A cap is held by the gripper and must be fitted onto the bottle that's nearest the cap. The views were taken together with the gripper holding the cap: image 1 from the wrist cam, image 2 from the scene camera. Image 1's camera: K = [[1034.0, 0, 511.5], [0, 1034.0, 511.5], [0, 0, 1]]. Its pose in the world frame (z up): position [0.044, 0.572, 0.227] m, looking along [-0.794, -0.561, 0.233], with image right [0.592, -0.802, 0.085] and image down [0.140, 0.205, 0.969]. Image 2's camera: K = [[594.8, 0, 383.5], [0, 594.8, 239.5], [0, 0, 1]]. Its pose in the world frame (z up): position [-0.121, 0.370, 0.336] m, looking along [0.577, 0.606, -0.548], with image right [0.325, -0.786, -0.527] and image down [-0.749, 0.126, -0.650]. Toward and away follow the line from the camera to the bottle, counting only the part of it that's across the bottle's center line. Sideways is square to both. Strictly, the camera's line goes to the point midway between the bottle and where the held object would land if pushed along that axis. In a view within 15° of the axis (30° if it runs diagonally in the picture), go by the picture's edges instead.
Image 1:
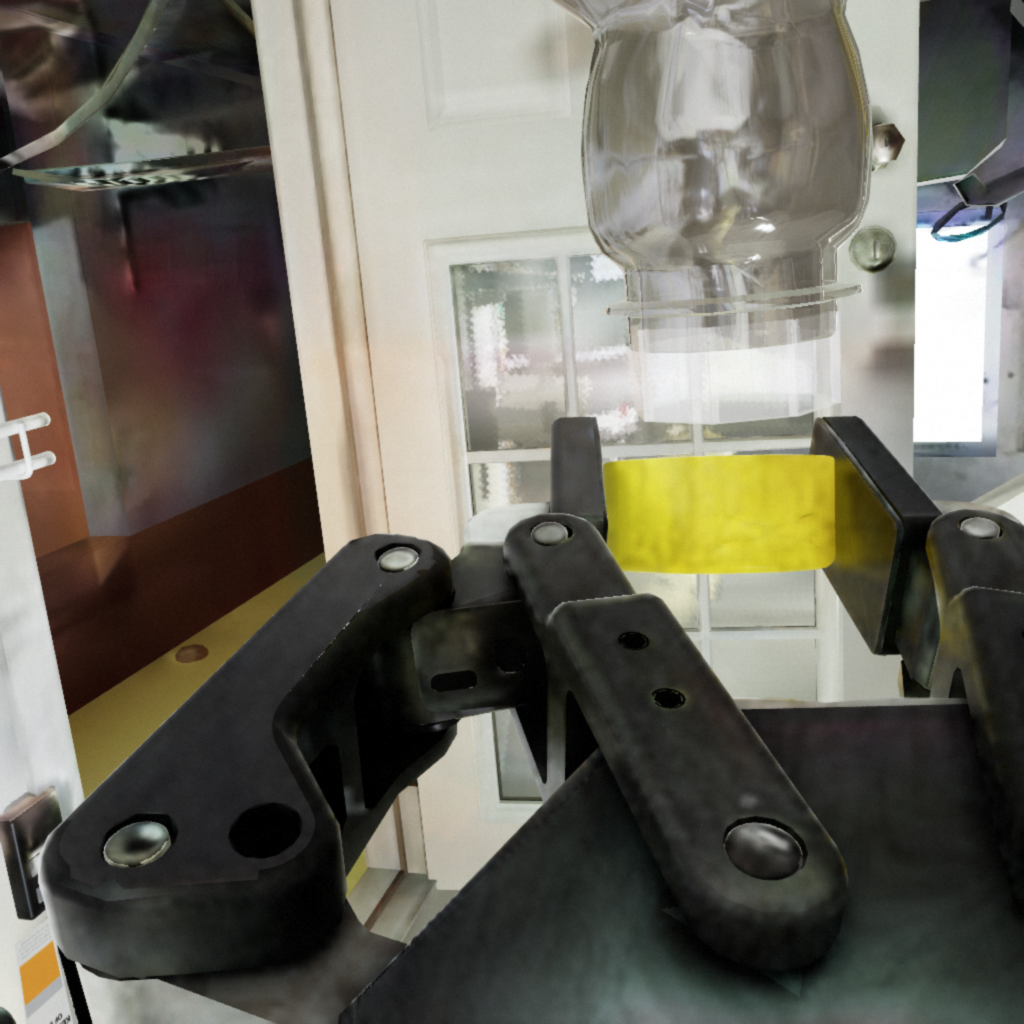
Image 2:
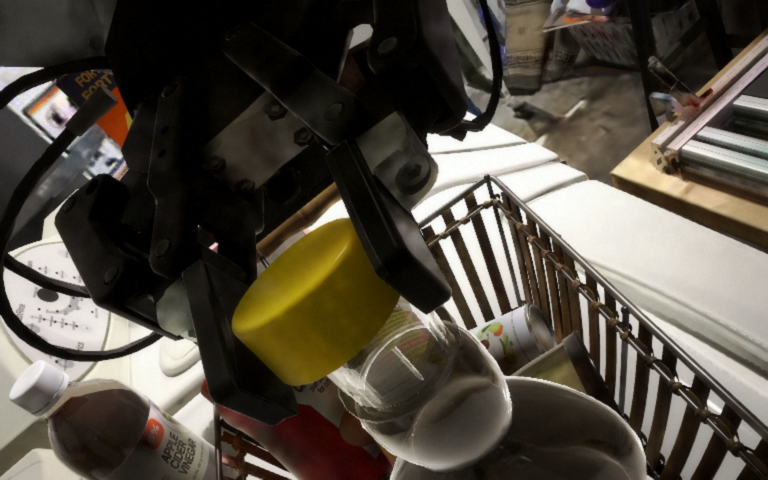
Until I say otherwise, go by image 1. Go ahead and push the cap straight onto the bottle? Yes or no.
No. Swing the cap's tail end 14 degrees to the far side, pivoting on its leading end. Move the cap 2.9 mm right and 6.8 mm to the near side. Then guide it straight on.

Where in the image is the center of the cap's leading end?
x=716, y=460

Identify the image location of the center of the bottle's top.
x=734, y=407

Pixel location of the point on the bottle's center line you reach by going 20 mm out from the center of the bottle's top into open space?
x=738, y=542

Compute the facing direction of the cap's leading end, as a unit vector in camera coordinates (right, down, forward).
[-0.02, -1.00, -0.01]

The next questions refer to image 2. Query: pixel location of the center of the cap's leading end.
x=340, y=322

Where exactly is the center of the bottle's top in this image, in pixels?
x=362, y=321

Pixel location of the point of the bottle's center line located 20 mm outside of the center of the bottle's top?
x=312, y=268

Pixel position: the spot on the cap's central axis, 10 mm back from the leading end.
x=310, y=290

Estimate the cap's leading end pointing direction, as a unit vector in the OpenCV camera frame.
[0.61, 0.72, 0.33]

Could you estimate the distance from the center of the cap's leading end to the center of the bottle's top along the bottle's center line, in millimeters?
8.9

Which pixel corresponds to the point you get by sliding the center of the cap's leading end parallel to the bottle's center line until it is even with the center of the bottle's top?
x=362, y=345

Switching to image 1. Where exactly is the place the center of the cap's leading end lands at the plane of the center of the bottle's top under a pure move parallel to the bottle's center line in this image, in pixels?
x=713, y=402
